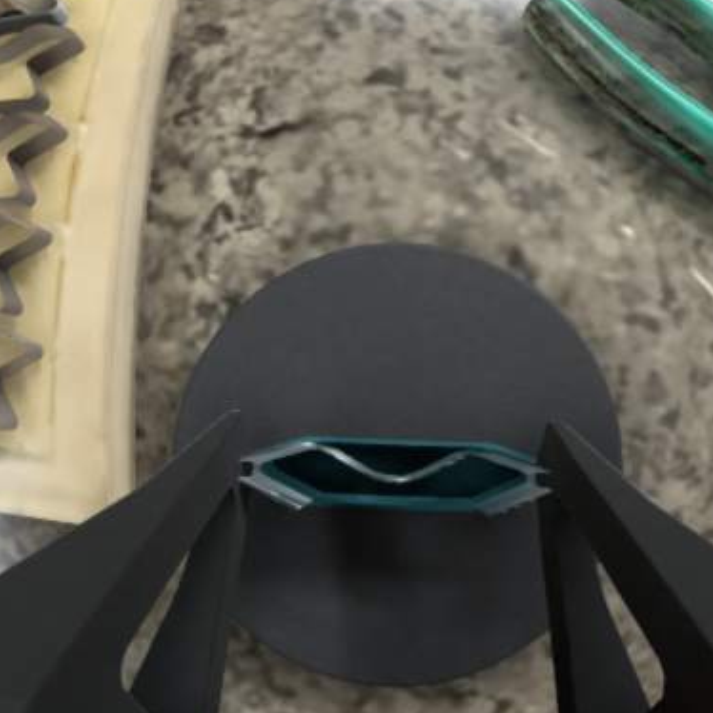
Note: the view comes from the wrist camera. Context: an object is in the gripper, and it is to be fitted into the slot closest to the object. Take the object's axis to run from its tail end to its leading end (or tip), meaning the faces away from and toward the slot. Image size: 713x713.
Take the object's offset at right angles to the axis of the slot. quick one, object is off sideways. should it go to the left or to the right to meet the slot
to the right
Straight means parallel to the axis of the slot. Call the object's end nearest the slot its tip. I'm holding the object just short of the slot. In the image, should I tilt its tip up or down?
Up
